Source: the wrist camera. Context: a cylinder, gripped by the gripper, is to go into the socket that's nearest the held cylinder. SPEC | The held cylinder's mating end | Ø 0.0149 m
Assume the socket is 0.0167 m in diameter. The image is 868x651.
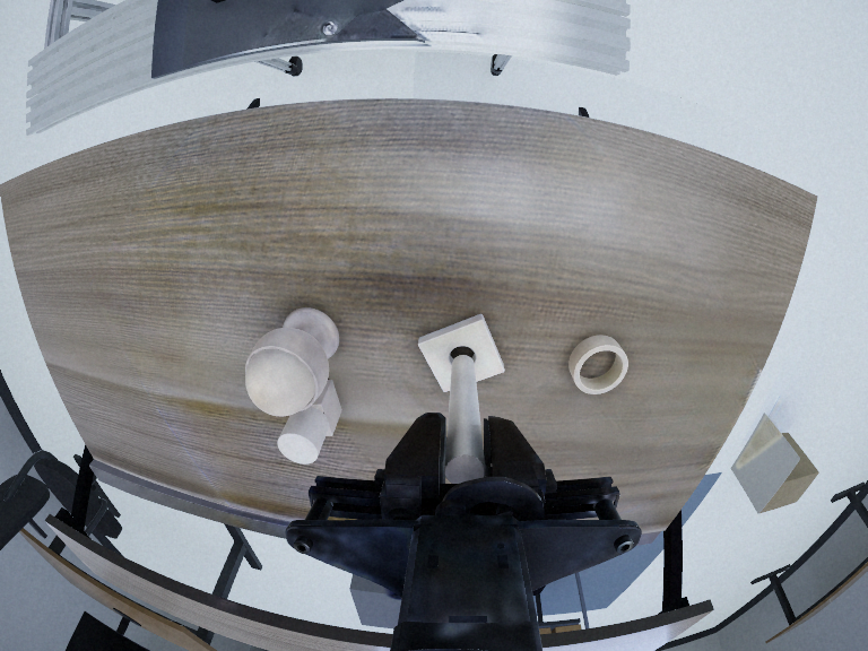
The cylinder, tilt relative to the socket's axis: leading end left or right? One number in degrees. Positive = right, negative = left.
-0.6
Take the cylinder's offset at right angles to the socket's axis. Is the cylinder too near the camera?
No
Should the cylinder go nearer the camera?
Yes
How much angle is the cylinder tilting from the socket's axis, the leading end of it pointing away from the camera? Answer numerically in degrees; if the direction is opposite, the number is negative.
+14.3
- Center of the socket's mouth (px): (462, 357)
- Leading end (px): (462, 365)
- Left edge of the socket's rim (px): (449, 358)
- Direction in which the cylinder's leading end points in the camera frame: [0.05, -0.22, 0.97]
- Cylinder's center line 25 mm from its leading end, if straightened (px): (463, 388)
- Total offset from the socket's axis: 0.3 cm
